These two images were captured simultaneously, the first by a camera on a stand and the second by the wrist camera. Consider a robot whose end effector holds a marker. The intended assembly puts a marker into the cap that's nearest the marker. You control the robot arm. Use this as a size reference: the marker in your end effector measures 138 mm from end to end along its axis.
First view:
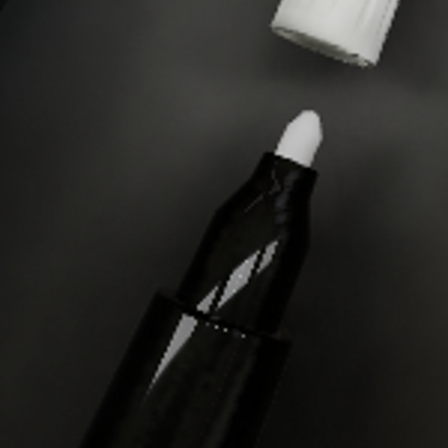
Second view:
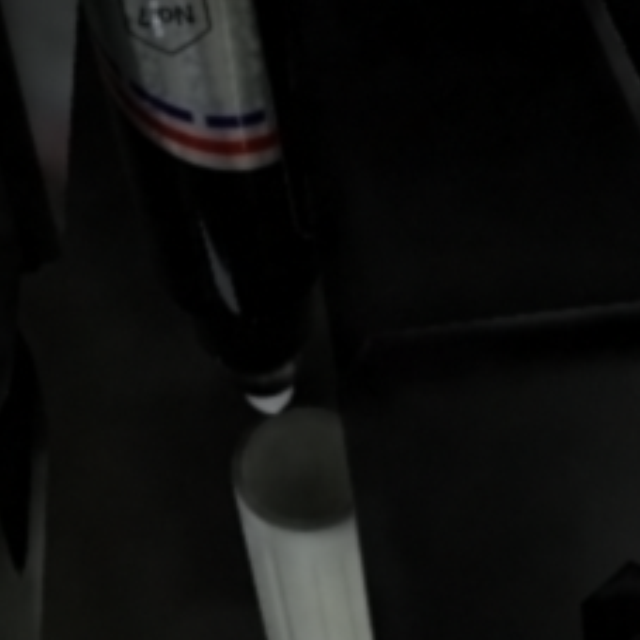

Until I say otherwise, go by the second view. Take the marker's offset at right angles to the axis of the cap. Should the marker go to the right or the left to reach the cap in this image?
The right
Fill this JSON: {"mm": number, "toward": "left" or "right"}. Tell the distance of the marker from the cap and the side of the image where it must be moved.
{"mm": 1.9, "toward": "right"}
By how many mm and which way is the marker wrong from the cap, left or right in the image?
1.9 mm left
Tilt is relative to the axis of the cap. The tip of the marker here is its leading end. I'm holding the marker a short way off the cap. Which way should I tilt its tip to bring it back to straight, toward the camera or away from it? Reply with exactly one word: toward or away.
toward
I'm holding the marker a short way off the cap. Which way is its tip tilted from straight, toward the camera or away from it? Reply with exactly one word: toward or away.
away
